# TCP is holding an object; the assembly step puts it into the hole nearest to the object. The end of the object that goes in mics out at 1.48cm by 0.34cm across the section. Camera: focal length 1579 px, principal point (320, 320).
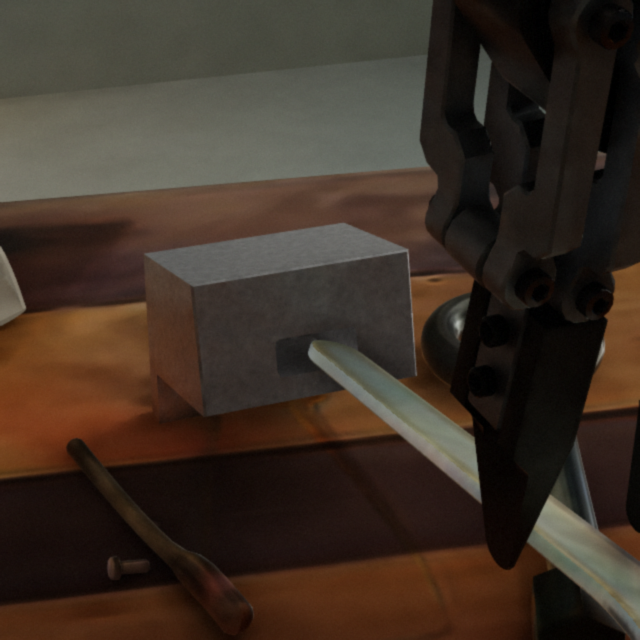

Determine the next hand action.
Tilt the object's tail end 9° to the left and 11° toward the top of the picture, pivoting on its leading end. Roll it 19° anticlockwise, as seen from its tail end. Move the object 2.4 mm toward the bottom of the picture. Then slide it straight in.
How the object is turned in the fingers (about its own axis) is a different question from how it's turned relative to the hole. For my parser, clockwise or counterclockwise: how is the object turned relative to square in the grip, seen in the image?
clockwise
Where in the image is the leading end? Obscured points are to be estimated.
(323, 346)
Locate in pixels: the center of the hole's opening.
(317, 351)
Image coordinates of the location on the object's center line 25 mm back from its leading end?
(378, 389)
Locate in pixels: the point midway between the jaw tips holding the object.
(569, 545)
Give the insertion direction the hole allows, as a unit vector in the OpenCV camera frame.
[-0.36, -0.21, 0.91]
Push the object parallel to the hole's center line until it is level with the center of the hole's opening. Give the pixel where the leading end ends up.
(316, 342)
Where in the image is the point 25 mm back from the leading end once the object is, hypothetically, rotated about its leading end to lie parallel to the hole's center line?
(364, 371)
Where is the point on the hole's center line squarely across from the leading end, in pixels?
(323, 355)
